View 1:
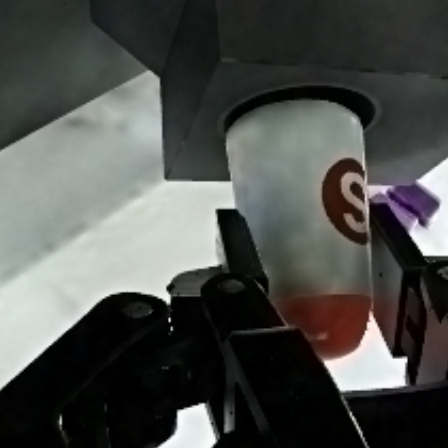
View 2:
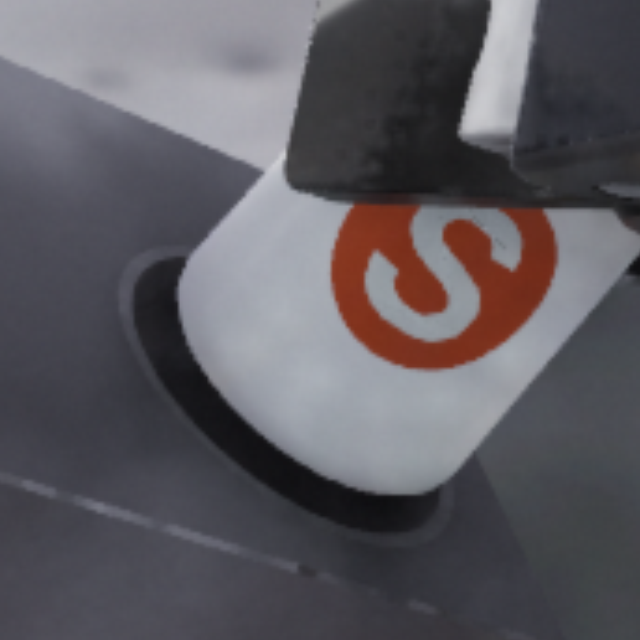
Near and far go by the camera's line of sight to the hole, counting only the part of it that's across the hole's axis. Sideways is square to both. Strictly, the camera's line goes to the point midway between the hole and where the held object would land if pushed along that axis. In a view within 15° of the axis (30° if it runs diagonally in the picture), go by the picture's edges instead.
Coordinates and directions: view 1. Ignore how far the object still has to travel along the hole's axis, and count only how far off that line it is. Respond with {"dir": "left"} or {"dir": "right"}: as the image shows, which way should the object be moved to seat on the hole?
{"dir": "right"}
